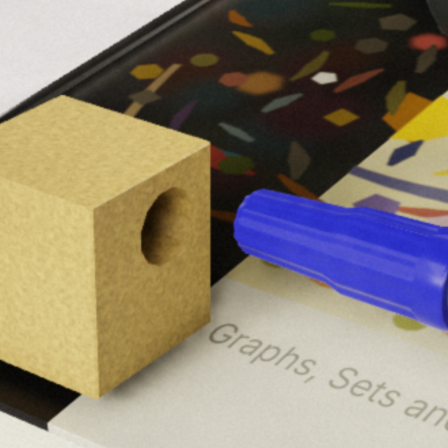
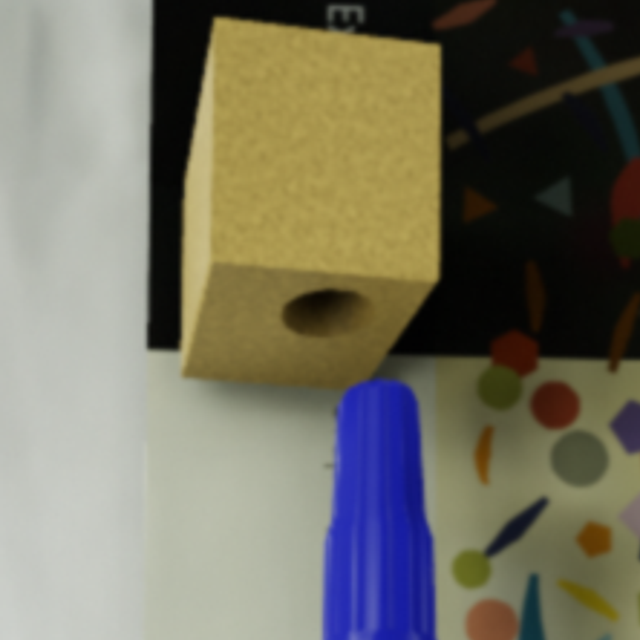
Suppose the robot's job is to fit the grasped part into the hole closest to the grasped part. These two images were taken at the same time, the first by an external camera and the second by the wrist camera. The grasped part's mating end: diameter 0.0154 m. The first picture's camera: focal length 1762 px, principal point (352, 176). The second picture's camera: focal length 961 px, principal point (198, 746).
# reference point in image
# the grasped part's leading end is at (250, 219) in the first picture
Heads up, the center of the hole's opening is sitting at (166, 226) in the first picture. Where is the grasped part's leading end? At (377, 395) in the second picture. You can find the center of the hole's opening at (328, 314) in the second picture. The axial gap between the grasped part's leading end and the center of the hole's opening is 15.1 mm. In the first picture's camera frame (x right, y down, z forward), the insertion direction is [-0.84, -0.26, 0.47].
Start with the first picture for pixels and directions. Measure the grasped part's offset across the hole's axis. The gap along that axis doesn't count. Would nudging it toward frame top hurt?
Yes
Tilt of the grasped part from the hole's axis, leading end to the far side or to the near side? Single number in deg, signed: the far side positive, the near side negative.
+0.8
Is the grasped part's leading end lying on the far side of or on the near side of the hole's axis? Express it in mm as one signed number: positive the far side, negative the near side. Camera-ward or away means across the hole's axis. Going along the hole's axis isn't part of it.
+5
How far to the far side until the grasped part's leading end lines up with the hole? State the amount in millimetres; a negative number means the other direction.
-5
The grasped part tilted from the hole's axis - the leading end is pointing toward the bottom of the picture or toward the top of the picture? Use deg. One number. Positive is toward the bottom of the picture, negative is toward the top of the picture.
+1.7
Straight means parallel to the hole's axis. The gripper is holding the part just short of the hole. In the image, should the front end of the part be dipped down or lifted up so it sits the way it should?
up
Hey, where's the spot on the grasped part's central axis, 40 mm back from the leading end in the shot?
(420, 270)
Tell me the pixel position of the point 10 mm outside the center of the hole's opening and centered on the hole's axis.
(205, 240)
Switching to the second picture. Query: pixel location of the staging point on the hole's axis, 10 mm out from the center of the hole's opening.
(327, 369)
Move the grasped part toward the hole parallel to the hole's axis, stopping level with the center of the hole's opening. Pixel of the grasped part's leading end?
(378, 310)
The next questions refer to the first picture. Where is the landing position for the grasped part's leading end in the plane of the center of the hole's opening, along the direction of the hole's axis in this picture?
(191, 199)
